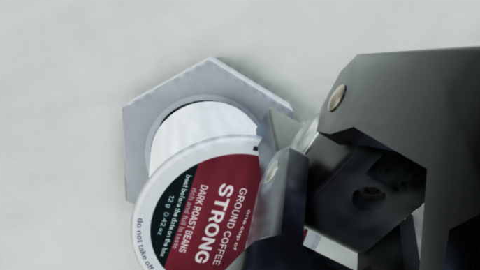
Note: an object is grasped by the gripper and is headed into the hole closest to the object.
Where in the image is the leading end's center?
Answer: x=206, y=151
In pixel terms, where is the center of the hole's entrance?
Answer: x=207, y=157
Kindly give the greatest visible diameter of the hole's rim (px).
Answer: 115
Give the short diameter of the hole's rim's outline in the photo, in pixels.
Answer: 110
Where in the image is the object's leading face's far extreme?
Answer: x=193, y=199
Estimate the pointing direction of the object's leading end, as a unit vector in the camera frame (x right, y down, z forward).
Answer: [-0.23, -0.42, 0.88]
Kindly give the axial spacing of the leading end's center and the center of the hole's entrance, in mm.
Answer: 7
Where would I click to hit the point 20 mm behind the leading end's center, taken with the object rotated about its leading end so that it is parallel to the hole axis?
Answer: x=202, y=169
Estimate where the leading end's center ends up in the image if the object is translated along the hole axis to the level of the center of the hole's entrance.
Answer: x=207, y=146
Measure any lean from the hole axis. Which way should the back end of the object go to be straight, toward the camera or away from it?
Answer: Toward the camera, by 7°.
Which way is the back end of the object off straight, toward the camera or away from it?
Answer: Away from the camera, by 7°.
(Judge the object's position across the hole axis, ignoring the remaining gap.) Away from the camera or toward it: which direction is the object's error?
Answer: Toward the camera.
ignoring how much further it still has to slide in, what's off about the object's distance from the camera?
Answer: it's too close
